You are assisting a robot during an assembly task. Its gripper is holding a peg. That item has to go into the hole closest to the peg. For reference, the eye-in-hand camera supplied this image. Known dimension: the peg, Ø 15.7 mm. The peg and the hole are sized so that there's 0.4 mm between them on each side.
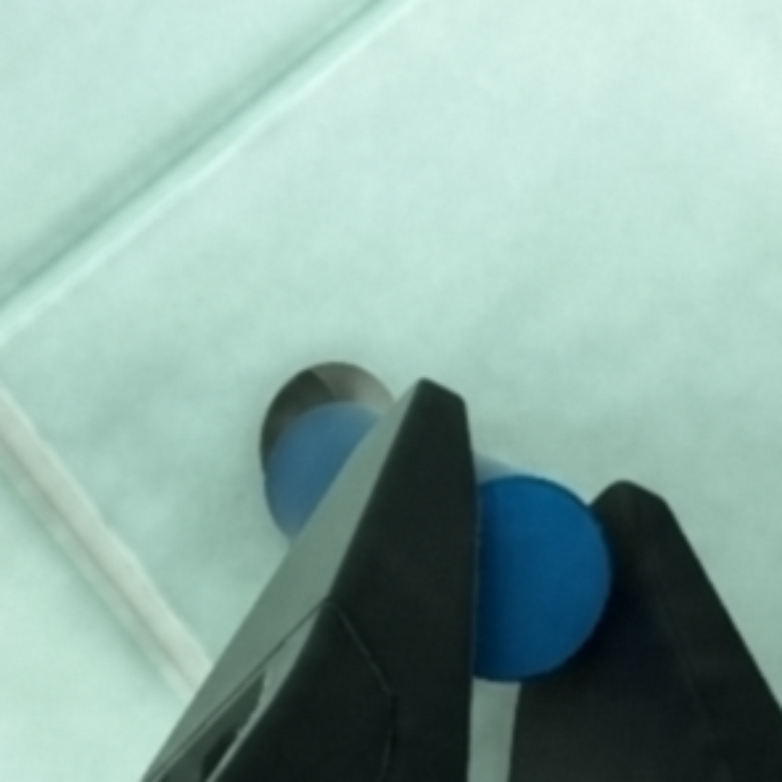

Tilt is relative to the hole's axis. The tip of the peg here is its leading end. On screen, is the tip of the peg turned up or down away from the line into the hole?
up
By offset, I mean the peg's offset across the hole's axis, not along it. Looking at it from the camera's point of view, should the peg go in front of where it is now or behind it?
behind
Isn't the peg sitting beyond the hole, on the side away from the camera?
No
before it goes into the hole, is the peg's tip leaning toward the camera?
no
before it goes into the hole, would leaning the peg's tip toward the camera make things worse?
no
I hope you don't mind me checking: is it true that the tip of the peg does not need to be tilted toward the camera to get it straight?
No
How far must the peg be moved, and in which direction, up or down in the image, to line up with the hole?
3.4 mm up
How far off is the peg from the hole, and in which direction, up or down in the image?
3.4 mm down
